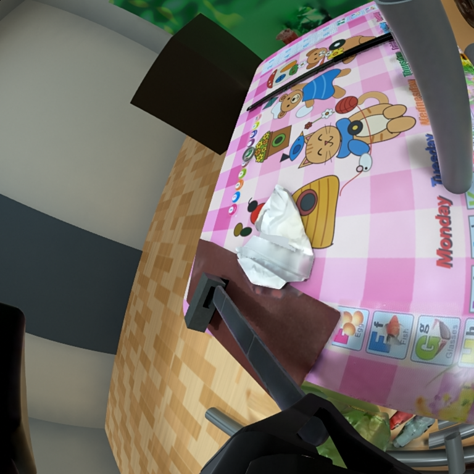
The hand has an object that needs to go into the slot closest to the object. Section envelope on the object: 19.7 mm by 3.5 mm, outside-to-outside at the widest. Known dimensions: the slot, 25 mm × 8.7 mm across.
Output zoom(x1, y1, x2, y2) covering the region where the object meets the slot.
zoom(160, 250, 260, 350)
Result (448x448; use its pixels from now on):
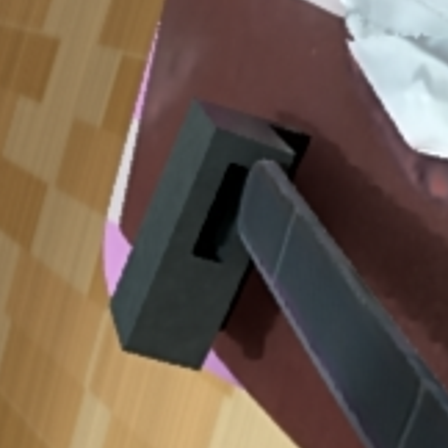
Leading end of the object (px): [250, 187]
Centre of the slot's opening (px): [226, 214]
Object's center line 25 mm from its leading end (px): [281, 234]
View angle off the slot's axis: 25.0 degrees
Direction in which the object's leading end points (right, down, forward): [-0.34, -0.20, 0.92]
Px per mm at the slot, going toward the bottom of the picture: 3.9
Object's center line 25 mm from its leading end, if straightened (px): [279, 226]
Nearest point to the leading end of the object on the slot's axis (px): [227, 215]
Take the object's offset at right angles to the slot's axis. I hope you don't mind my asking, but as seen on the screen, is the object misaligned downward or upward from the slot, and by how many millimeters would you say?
Upward, 7 mm
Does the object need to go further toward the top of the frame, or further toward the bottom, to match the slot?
Further toward the bottom
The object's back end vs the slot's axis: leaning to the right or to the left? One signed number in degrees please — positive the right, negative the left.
+1.0
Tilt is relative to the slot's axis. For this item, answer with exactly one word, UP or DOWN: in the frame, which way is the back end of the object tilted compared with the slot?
DOWN
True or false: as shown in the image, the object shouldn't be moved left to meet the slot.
False
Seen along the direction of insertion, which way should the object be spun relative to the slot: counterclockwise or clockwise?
It should be spun clockwise.
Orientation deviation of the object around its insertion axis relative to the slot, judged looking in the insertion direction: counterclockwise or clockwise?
counterclockwise
